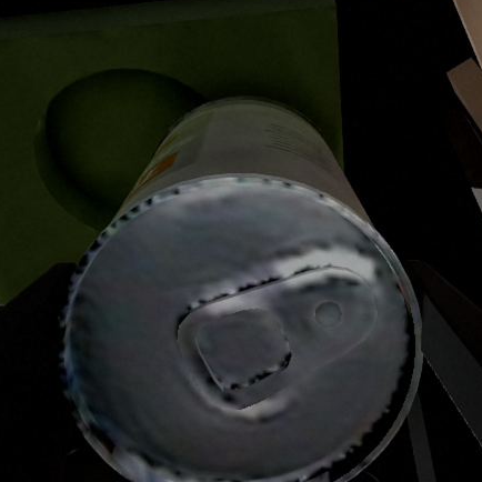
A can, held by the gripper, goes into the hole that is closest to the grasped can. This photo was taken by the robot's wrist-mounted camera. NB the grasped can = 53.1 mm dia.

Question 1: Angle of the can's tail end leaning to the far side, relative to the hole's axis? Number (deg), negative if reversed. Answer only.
-18
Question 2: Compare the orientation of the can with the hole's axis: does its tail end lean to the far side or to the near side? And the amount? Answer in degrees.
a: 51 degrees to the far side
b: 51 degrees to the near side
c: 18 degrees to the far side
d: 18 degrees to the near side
d
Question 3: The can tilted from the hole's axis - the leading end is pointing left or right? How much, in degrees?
Right, 3 degrees
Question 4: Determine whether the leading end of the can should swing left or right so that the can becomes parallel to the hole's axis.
Left
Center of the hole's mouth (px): (135, 160)
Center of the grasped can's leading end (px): (244, 193)
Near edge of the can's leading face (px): (262, 97)
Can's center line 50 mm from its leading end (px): (242, 260)
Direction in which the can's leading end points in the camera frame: [-0.02, -0.22, 0.97]
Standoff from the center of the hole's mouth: 10.1 mm
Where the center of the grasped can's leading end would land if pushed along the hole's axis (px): (244, 173)
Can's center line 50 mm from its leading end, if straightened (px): (241, 328)
